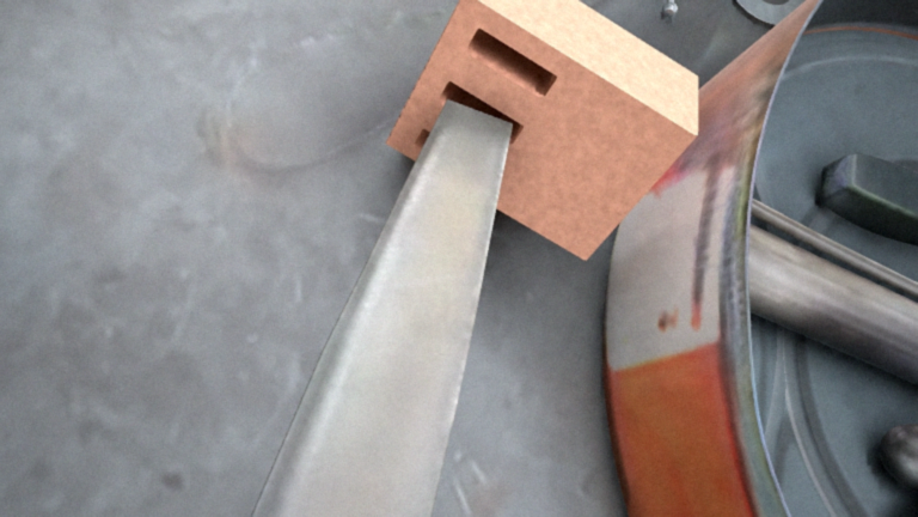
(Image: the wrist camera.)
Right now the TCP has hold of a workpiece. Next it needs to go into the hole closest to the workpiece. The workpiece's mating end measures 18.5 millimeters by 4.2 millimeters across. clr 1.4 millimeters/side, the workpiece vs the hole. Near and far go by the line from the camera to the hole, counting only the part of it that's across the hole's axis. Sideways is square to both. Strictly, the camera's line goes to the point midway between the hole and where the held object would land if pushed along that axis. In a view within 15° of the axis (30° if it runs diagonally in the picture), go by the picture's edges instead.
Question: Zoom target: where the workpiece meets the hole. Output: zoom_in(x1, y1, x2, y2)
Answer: zoom_in(310, 0, 620, 310)
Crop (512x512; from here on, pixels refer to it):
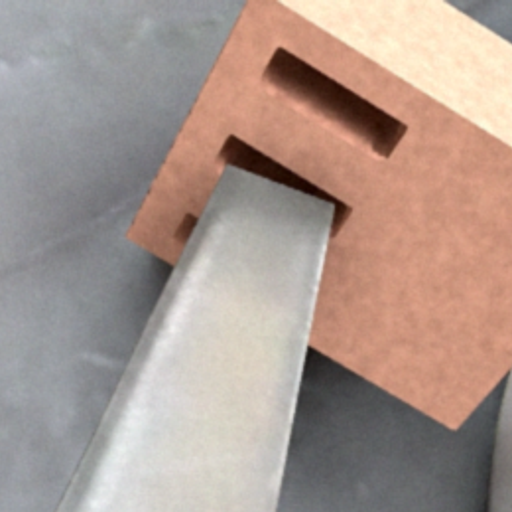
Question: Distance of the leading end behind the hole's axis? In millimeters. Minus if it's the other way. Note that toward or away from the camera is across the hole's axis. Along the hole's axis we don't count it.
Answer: -3
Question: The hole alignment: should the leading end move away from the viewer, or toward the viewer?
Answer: away
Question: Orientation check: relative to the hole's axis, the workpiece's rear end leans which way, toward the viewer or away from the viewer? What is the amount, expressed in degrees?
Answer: 1° away
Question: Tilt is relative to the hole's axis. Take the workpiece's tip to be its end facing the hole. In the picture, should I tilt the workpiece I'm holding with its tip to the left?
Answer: No
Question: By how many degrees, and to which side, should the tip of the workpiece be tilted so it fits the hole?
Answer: 4° to the right
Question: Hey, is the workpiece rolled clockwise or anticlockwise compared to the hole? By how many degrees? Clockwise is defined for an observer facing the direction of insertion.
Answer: 9° anticlockwise
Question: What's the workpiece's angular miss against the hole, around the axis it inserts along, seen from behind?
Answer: 9 degrees counterclockwise
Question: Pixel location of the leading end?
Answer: [277, 194]
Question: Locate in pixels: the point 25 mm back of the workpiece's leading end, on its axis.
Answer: [242, 296]
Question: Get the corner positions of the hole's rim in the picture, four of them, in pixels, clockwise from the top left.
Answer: [229, 132], [354, 208], [331, 242], [209, 169]
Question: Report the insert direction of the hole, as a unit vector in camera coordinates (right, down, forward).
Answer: [0.25, -0.61, 0.75]
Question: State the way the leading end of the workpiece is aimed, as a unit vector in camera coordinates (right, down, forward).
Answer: [0.19, -0.66, 0.73]
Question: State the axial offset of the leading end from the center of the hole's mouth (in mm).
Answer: 7
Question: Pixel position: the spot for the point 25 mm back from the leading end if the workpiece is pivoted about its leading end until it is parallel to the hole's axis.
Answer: [231, 286]
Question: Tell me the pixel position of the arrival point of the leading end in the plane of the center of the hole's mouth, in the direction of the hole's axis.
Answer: [287, 173]
